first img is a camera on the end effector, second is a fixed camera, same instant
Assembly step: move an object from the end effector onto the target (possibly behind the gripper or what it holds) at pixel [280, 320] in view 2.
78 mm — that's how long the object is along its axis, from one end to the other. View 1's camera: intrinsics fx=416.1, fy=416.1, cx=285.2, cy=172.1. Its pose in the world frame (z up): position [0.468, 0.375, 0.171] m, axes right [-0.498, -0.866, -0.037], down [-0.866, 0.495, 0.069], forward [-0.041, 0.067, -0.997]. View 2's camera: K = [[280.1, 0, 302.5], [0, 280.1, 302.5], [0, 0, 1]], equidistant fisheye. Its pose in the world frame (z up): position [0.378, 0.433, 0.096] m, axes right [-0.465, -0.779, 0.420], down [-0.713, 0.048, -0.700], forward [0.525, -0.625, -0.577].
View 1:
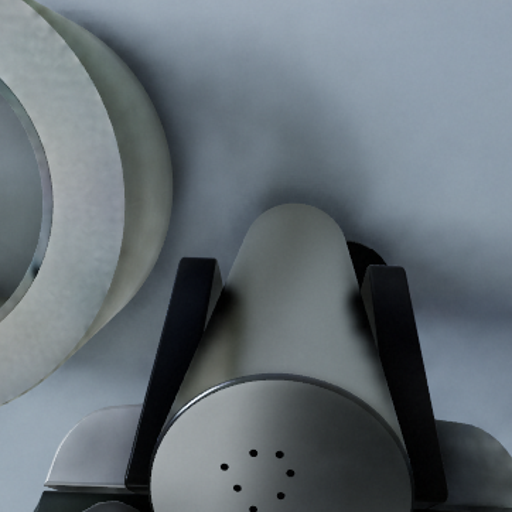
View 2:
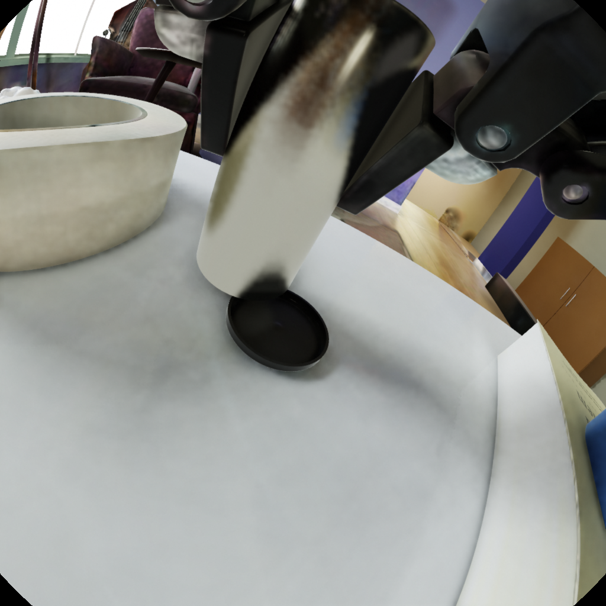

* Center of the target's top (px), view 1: (343, 292)
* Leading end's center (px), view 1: (294, 254)
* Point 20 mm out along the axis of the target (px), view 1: (350, 318)
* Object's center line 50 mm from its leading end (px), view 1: (288, 354)
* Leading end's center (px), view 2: (245, 262)
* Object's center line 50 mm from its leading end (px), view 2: (314, 108)
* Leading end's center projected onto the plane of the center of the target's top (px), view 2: (240, 277)
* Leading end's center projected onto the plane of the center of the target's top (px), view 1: (295, 248)
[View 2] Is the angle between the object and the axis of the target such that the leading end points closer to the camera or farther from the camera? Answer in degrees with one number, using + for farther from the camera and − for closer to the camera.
6
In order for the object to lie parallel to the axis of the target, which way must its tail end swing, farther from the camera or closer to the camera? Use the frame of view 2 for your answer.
Farther
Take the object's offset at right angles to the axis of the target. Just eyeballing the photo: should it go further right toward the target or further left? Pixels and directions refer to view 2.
It should go further right.
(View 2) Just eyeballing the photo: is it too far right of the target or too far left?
It's too far left.
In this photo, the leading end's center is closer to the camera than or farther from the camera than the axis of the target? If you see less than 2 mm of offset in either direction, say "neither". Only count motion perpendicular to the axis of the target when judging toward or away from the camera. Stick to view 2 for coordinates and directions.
Farther
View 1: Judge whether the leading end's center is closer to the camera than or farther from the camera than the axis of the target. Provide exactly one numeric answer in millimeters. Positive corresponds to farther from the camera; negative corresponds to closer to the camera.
-15.8
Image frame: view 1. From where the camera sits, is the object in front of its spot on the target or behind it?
in front
